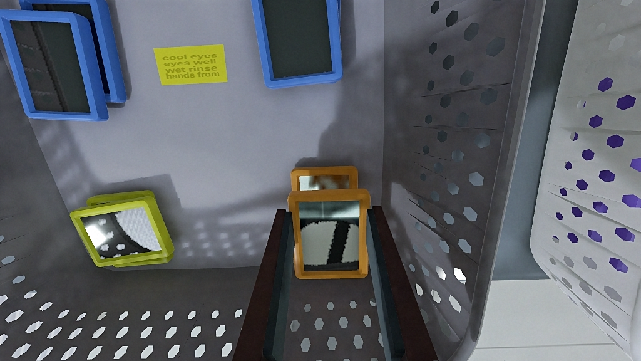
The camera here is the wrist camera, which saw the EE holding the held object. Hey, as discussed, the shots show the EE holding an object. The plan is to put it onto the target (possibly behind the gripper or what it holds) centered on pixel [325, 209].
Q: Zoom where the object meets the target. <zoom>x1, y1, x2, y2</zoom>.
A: <zoom>260, 150, 450, 340</zoom>
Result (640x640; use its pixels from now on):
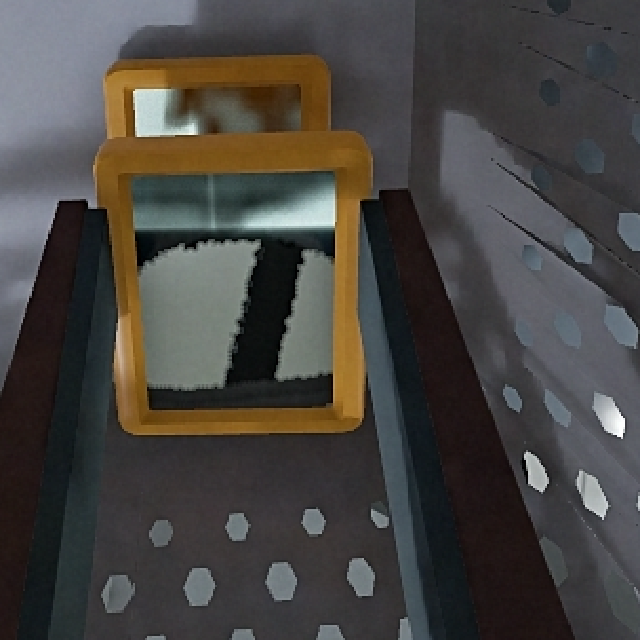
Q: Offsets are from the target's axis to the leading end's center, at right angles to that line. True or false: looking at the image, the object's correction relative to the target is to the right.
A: False
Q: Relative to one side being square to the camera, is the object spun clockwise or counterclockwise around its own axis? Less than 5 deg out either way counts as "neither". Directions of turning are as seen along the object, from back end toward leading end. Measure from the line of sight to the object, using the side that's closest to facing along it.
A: neither
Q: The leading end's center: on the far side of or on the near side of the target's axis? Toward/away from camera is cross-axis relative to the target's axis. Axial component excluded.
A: Far side
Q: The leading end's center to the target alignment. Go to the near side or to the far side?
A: Near side
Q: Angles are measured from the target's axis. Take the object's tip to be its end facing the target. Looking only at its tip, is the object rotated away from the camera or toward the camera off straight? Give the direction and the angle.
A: Toward the camera, 4°
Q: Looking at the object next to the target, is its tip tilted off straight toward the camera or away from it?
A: Its tip is tilted off toward the camera.
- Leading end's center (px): [236, 278]
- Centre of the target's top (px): [220, 200]
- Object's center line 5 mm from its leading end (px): [236, 295]
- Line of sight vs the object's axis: 33 deg
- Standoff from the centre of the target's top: 0.021 m
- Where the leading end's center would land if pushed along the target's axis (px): [232, 224]
